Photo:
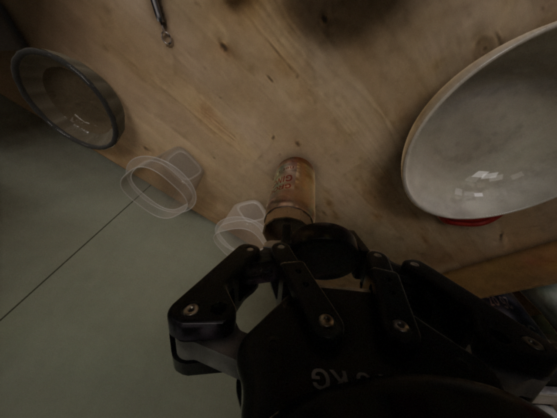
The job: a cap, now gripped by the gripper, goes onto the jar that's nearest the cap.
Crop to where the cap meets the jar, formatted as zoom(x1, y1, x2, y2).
zoom(190, 150, 430, 390)
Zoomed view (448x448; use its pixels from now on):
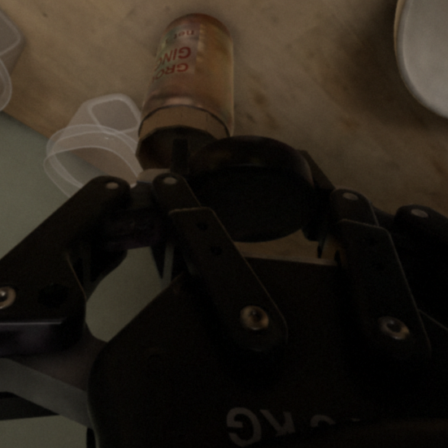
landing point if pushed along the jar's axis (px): [244, 147]
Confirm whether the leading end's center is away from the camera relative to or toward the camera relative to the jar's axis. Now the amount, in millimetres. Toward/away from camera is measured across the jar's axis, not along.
toward, 8.7 mm
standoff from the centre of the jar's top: 15.9 mm
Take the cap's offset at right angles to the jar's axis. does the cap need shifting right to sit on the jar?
no
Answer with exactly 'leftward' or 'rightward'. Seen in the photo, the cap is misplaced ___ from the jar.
rightward
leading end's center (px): [245, 177]
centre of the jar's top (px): [181, 157]
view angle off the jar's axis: 50°
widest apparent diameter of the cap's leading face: 125 px
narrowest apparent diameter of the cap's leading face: 77 px
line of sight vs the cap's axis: 52°
